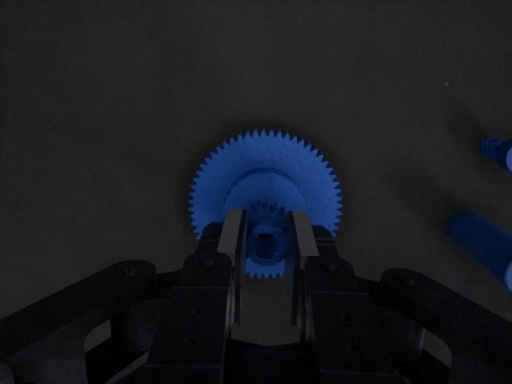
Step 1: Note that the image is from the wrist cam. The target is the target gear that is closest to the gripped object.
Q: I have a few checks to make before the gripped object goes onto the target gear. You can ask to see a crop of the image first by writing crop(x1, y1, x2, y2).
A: crop(190, 130, 360, 300)
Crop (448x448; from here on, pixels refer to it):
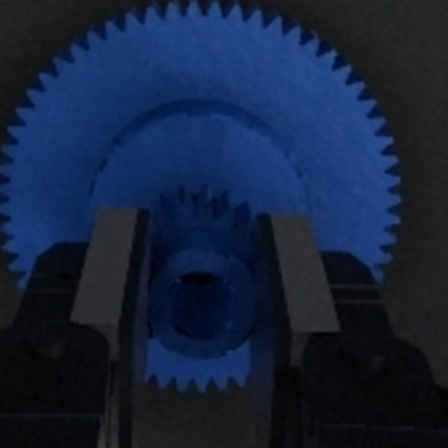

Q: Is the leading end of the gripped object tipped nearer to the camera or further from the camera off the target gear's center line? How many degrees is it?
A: further, 1.4°

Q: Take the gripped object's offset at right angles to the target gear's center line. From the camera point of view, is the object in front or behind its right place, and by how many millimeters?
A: Behind, 4.5 mm

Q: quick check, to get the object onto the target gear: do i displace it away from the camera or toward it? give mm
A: toward the camera, 4.5 mm

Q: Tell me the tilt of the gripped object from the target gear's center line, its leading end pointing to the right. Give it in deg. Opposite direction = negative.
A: -0.5
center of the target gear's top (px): (198, 224)
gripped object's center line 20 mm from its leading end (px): (201, 305)
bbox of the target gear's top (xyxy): [85, 113, 310, 331]
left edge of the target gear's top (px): (83, 227)
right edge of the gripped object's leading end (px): (275, 256)
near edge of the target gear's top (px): (195, 112)
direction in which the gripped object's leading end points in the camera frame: [0.00, -0.23, 0.97]
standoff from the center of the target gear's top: 1.5 mm
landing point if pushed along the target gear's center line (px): (199, 254)
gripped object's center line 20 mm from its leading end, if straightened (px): (200, 308)
